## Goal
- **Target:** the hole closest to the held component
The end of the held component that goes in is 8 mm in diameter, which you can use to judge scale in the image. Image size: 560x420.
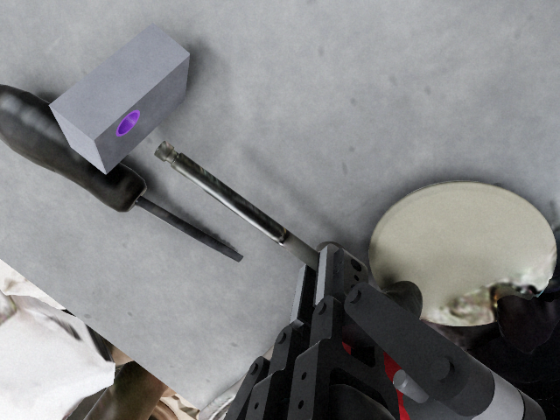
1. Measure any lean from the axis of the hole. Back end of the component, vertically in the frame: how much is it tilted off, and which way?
3°, up
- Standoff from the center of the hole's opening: 16.5 mm
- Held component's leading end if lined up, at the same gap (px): (159, 148)
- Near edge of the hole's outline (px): (124, 120)
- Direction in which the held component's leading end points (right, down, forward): [-0.79, -0.58, -0.20]
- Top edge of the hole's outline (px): (137, 113)
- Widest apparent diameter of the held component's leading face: 19 px
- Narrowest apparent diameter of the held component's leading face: 3 px
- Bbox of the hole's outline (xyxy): [118, 112, 137, 134]
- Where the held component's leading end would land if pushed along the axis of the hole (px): (128, 122)
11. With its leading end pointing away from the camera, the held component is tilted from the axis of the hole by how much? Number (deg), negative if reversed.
-7
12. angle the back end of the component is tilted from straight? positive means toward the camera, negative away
-7°
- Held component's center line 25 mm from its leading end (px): (207, 182)
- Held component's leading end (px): (159, 147)
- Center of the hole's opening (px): (128, 123)
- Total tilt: 8 deg
